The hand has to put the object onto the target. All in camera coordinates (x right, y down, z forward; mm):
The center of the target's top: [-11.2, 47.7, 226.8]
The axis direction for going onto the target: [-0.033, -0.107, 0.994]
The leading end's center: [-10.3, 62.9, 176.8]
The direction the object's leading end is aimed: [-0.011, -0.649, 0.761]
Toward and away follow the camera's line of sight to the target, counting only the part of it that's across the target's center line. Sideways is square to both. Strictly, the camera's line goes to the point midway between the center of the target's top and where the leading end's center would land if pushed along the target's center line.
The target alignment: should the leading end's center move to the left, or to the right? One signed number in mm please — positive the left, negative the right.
-0.2
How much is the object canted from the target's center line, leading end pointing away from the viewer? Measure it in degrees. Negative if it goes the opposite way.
-34
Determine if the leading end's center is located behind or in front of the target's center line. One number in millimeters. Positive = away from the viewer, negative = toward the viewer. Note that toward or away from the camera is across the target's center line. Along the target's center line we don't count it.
9.8
